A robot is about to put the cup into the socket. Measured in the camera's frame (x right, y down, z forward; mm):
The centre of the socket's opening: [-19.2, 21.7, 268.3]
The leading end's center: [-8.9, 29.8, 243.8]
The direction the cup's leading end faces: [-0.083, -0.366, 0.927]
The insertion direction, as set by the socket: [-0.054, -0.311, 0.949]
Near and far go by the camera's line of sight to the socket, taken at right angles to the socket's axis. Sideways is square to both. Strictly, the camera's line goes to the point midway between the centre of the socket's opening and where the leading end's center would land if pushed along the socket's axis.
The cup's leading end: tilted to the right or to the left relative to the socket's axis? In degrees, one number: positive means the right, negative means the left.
-1.7
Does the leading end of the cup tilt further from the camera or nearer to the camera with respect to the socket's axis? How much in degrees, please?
3.4° nearer
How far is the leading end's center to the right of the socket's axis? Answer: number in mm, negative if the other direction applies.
+8.9
